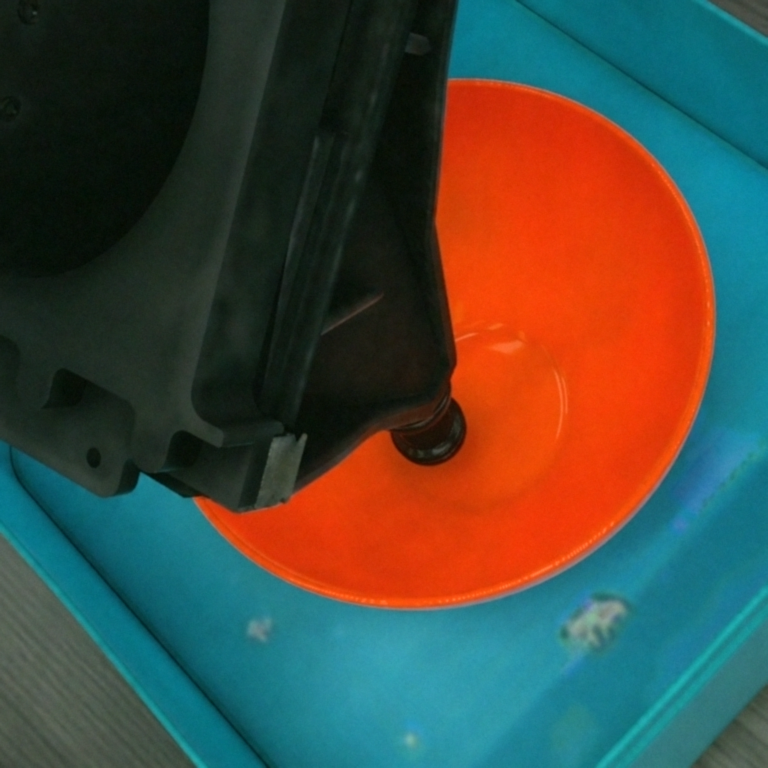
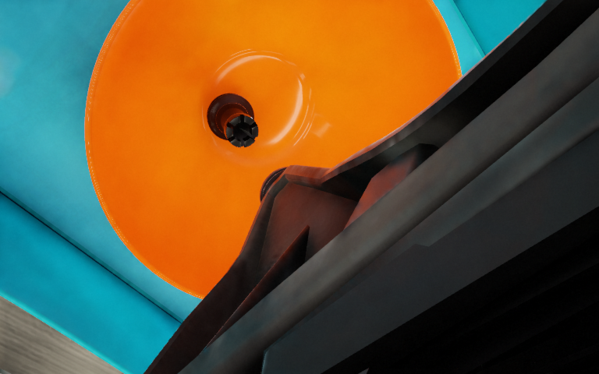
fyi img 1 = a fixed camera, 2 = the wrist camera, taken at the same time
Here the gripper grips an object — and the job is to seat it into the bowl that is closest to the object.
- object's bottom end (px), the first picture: (409, 395)
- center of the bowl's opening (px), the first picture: (420, 323)
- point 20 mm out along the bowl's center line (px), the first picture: (394, 279)
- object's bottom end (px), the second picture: (286, 193)
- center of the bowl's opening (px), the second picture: (295, 142)
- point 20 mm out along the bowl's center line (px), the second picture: (318, 162)
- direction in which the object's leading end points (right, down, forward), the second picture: [-0.32, -0.27, 0.91]
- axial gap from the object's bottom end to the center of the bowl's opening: 1.0 mm
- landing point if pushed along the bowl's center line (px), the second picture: (285, 192)
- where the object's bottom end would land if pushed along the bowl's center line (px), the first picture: (410, 397)
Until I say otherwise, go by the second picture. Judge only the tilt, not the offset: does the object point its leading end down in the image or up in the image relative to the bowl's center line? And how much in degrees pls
4 degrees down
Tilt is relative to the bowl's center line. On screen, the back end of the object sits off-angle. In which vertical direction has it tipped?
Up
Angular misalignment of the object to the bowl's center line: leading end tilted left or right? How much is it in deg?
2 degrees left
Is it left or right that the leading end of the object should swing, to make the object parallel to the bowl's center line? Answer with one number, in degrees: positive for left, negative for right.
-2
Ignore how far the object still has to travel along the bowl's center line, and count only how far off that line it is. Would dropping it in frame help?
No
